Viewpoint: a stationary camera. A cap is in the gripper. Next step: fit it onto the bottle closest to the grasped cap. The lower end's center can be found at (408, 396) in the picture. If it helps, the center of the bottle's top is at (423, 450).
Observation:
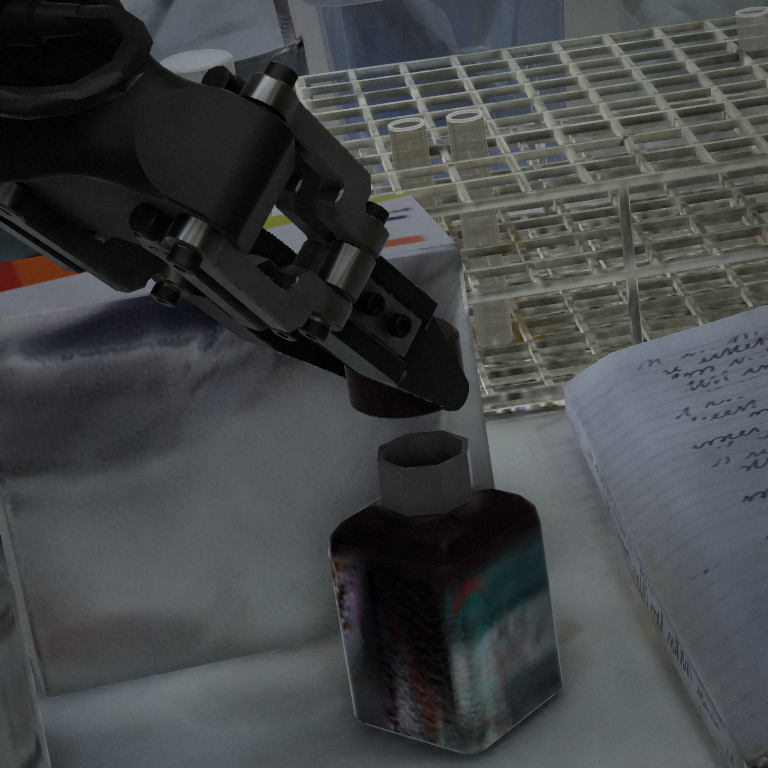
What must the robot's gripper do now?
Shift the cap 2 mm right and 5 mm toward the camera. Then slide it straight on.
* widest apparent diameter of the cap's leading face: 118 px
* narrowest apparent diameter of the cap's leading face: 45 px
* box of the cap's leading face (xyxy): [349, 372, 467, 420]
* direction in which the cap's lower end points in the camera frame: [0.12, 0.92, 0.38]
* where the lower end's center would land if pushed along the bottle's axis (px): (414, 442)
